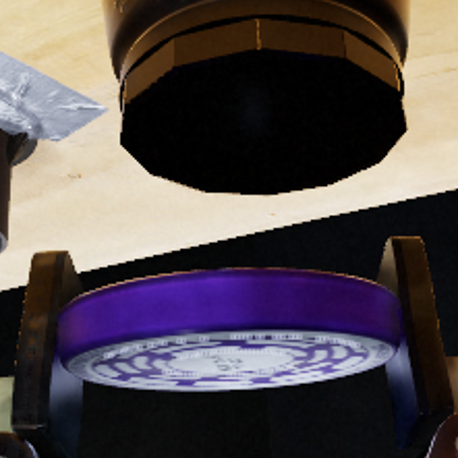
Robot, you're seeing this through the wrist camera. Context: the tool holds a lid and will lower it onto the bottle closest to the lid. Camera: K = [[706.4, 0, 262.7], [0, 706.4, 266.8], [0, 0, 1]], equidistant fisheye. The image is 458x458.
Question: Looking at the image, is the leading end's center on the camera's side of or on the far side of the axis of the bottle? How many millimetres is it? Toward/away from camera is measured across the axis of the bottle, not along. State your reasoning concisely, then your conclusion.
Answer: Leading end at (228, 320), bottle at (264, 136)
Gap along the axis ≈ 36.9 mm
Pushed straight on, it lands at (223, 152)
Its miss has a component of 14.4 px away from the camera
Scale that way ≈ 2.31 px/mm
Offset = 14.4 / 2.31 = 6.2 mm
Answer: far side, 6.2 mm
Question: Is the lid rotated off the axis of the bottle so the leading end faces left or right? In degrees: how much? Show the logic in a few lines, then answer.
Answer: Leading end at (228, 320)
10 mm back along its center line: (231, 370)
If it were straight, that would be at (230, 370)
The difference has a component of 0.5 px right
At about 5.22 px/mm, that's 0.5 / 5.22 = 0.1 mm
Its tail end leans asin(0.1 / 10) = 1° that way, so its leading end points left
Answer: left, 1 deg
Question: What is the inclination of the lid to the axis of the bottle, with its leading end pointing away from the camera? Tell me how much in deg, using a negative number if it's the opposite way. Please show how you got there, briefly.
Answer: Leading end at (228, 320)
10 mm back along its center line: (231, 370)
If it were straight, that would be at (230, 370)
The difference has a component of 0.2 px away from the camera
At about 0.99 px/mm, that's 0.2 / 0.99 = 0.2 mm
Its tail end leans asin(0.2 / 10) = 1° that way, so its leading end points towards the camera
Answer: -1
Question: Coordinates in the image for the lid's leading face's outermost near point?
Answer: (219, 267)
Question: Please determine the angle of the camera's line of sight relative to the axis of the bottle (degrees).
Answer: 60 deg
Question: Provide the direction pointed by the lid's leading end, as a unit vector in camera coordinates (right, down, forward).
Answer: [-0.06, -0.95, 0.30]
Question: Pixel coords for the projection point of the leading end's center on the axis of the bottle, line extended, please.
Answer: (274, 309)
